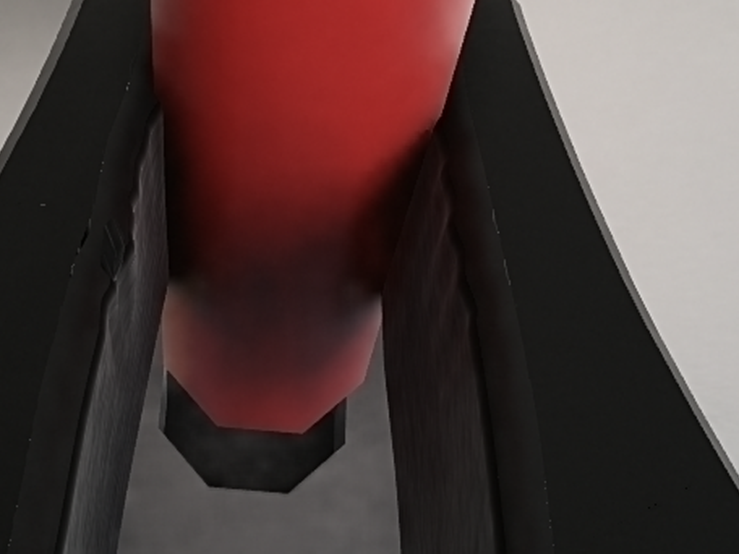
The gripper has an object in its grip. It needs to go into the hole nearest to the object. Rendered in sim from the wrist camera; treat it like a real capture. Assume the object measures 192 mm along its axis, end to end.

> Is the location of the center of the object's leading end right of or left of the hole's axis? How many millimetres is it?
0.4 mm right
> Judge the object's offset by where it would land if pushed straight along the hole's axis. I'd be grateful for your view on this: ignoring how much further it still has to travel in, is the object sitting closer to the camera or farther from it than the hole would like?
closer
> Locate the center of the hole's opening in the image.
[253, 398]
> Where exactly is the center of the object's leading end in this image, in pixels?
[264, 339]
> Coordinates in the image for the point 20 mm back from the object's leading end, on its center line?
[277, 236]
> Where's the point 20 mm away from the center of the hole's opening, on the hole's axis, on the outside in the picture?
[263, 321]
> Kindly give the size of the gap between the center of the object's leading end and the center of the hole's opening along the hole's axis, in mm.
22.9
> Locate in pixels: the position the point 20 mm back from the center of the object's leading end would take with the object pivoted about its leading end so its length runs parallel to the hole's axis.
[277, 237]
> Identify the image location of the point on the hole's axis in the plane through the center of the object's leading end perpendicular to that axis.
[264, 308]
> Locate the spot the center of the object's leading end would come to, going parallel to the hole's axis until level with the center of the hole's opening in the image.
[253, 426]
